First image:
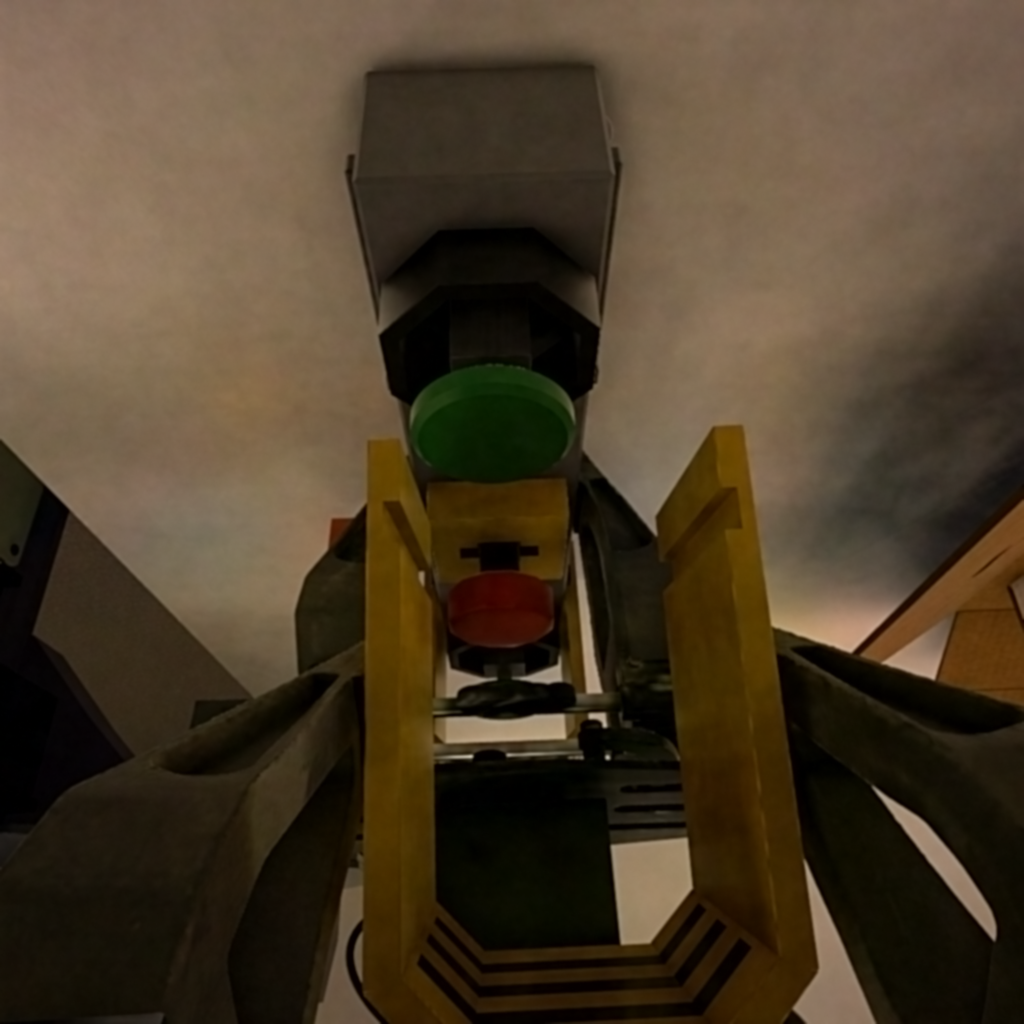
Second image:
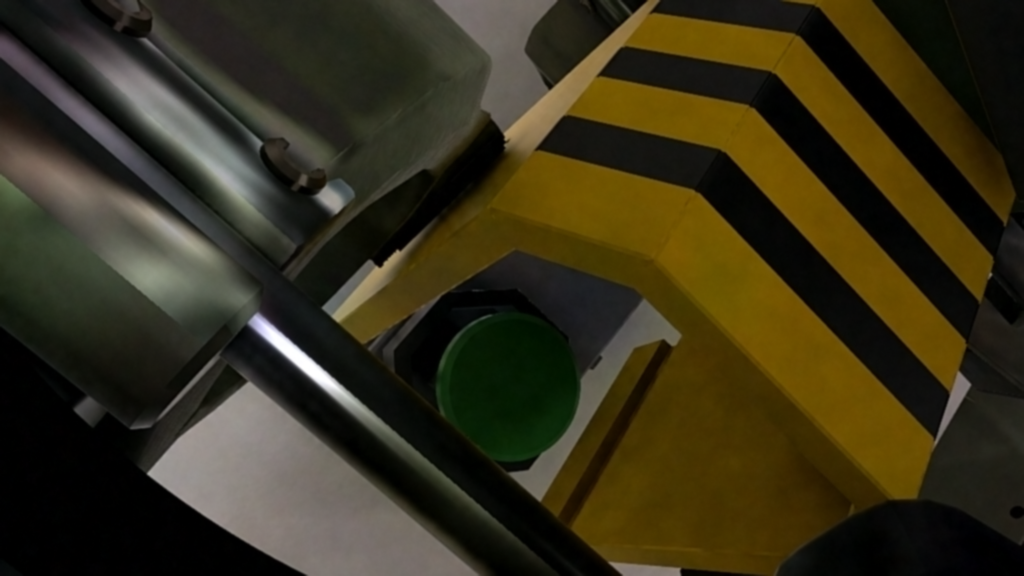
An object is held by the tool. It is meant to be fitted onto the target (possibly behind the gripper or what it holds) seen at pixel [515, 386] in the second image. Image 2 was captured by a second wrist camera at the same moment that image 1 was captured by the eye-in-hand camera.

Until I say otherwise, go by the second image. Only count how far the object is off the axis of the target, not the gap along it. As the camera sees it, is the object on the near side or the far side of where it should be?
the near side
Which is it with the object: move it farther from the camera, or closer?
Move it farther from the camera, 8.7 mm.
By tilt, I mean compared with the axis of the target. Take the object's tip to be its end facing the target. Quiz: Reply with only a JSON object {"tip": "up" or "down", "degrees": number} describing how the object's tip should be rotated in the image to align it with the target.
{"tip": "up", "degrees": 12}
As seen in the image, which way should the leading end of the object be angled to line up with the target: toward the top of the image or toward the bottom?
top
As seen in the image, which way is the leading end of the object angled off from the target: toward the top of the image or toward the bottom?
bottom
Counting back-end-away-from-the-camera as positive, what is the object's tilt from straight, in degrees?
8 degrees
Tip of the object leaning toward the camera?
Yes
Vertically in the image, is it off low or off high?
High
